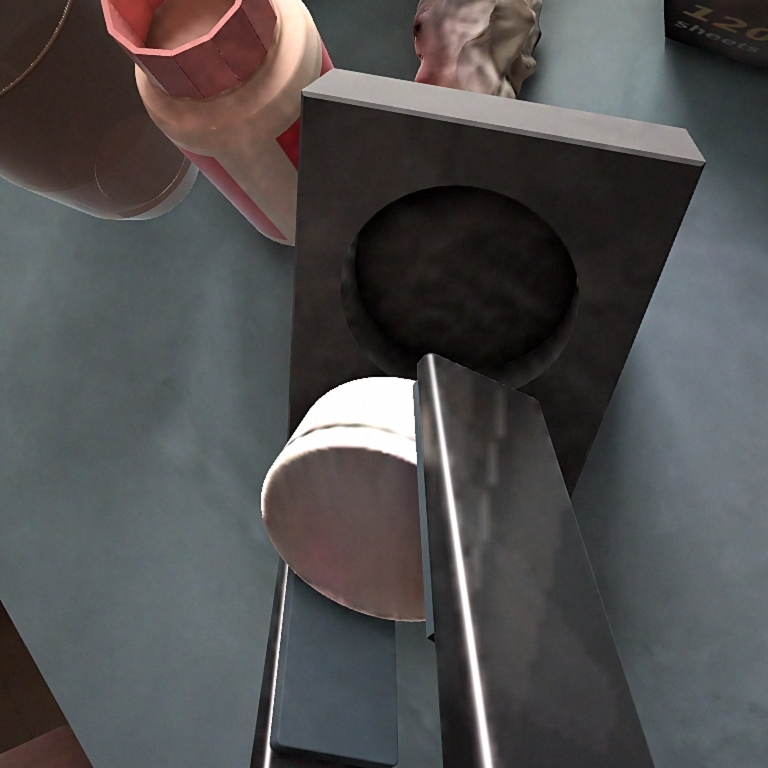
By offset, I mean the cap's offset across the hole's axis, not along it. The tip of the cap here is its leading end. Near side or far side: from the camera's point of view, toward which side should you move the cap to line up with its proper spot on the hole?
Near side
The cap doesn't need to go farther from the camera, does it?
No, it doesn't.
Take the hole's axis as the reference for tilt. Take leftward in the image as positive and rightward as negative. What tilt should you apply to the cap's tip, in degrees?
5.2°
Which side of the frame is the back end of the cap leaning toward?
Left
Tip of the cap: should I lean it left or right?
Left.
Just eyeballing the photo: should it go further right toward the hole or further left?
It should go further right.
